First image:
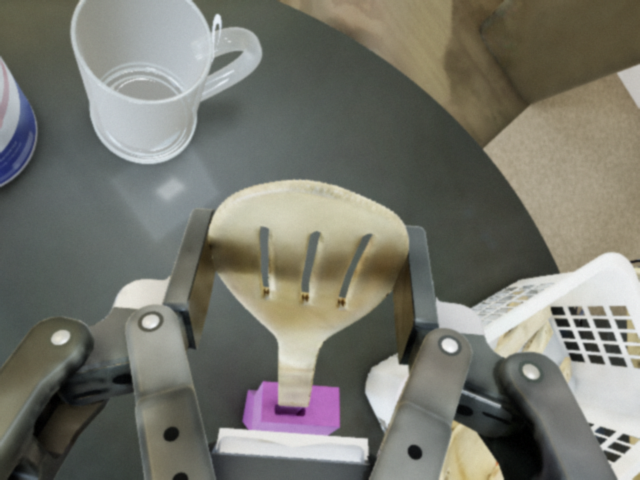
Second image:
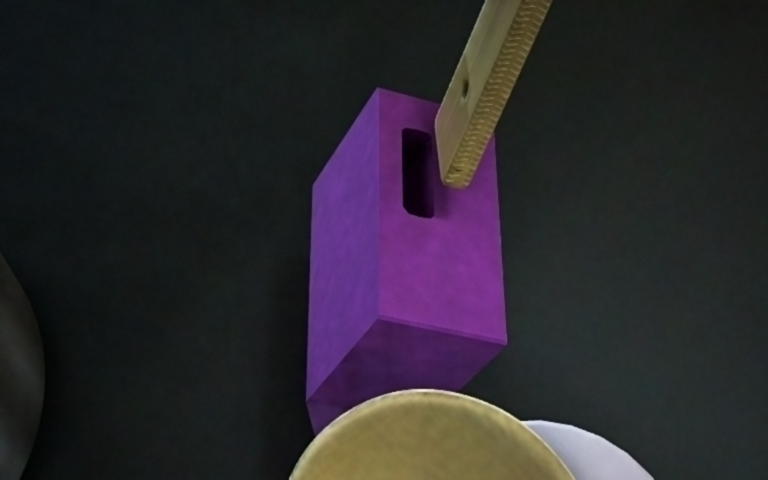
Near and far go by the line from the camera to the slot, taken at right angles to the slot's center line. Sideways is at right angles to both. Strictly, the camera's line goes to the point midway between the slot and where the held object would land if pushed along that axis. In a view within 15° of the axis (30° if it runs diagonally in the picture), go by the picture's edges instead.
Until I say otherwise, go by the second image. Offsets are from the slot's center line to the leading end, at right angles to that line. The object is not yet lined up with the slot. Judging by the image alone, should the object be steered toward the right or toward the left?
Toward the left
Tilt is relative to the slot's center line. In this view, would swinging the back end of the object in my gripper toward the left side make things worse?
Yes
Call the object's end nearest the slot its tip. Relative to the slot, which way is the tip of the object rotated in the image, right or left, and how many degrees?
Right, 10 degrees
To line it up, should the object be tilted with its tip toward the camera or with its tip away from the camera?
Tilt it 7° with its tip away from the camera.
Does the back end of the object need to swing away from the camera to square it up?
No
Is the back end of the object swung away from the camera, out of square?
Yes
